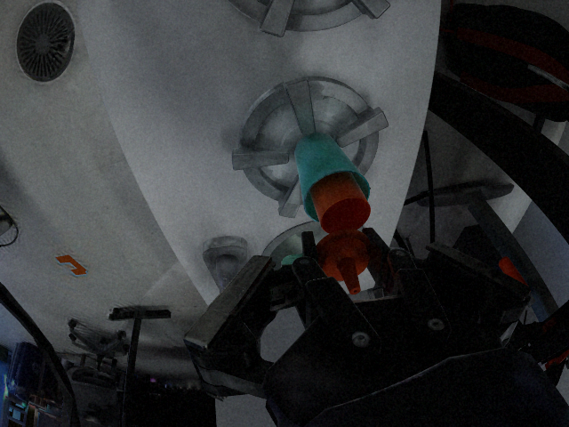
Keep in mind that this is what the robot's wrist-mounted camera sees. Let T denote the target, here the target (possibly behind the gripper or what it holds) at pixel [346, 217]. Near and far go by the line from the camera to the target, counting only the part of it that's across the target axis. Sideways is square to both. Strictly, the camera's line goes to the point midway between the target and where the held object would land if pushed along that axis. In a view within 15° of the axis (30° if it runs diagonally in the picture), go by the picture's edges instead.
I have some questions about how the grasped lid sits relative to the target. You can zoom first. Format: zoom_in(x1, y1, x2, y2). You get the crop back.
zoom_in(270, 180, 430, 340)
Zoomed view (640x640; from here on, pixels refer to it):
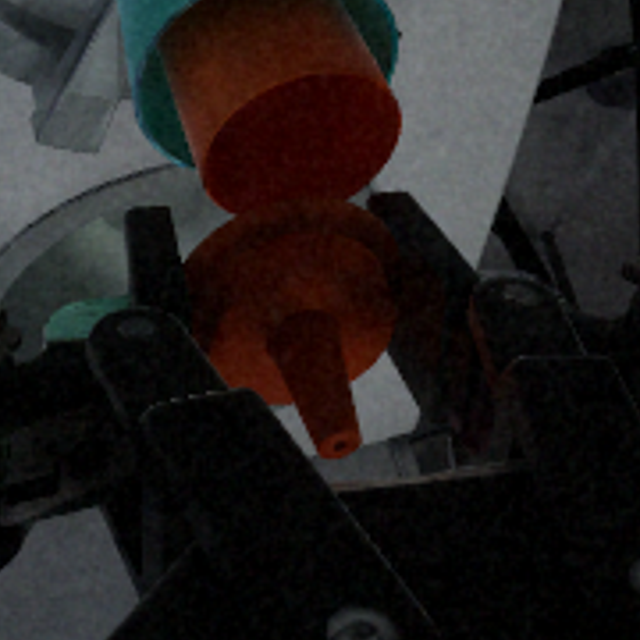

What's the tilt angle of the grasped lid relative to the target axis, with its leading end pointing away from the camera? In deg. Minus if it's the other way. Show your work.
Leading end at (286, 290)
30 mm back along its center line: (340, 446)
If it were straight, that would be at (344, 464)
The difference has a component of 15.4 px nearer to the camera
At about 3.15 px/mm, that's 15.4 / 3.15 = 4.9 mm
Its back end leans asin(4.9 / 30) = 9° that way, so its leading end points further from the camera
Answer: 9
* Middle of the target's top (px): (304, 152)
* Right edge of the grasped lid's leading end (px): (396, 245)
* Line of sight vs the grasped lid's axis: 46 degrees
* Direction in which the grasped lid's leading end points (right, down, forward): [-0.08, -0.57, 0.82]
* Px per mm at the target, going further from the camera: 4.0
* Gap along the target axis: 24.5 mm
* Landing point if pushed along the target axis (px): (245, 173)
